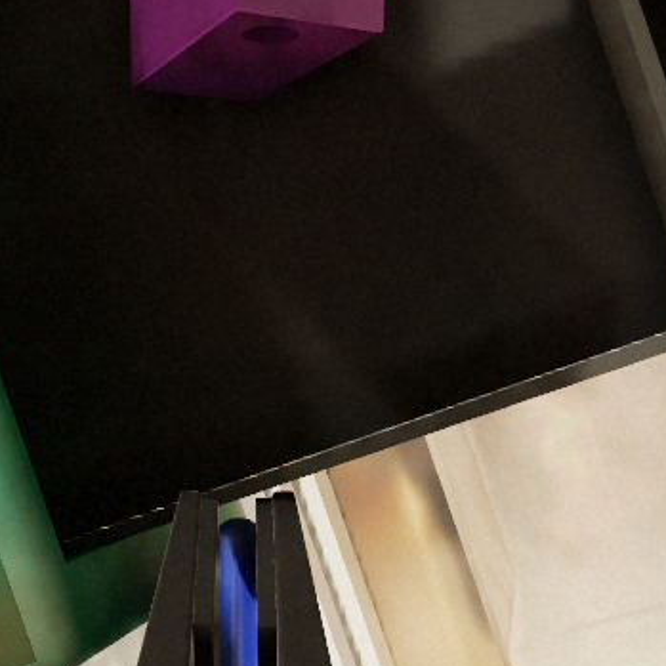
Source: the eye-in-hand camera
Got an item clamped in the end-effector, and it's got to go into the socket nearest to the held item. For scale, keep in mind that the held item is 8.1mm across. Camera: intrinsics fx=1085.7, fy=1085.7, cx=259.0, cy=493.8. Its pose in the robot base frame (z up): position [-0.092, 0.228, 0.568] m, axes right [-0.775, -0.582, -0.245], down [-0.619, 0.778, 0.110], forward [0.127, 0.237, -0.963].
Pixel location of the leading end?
(239, 519)

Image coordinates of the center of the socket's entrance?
(270, 35)

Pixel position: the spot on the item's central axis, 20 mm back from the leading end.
(238, 620)

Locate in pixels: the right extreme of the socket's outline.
(300, 35)

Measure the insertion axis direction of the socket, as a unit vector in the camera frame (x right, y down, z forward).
[0.00, -0.99, -0.11]

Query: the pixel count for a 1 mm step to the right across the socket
5.6

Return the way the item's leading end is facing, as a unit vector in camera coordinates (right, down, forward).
[0.02, -0.99, -0.16]

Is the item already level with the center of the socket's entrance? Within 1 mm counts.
no

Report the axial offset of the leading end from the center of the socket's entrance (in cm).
8.84 cm

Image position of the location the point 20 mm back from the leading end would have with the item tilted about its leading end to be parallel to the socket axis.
(239, 621)

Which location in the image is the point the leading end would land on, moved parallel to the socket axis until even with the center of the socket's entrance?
(239, 40)

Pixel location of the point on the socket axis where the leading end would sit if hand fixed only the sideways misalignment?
(268, 522)

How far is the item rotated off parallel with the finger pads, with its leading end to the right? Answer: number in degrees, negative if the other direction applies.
1

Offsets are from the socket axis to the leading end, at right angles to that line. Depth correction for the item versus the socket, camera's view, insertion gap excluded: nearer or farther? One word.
nearer

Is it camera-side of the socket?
No.

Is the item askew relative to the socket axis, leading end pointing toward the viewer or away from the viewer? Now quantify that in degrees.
toward, 3°

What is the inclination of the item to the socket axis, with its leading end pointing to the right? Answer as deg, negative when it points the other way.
1

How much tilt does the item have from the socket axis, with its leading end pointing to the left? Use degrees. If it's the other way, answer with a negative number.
-1

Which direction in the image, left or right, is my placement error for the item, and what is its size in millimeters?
Left, 5.6 mm

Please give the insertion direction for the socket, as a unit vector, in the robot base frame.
[0.60, -0.80, 0.00]

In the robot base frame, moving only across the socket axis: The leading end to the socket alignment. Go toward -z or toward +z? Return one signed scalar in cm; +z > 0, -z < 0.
0.20

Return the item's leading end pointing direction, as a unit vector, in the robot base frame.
[0.58, -0.81, 0.04]
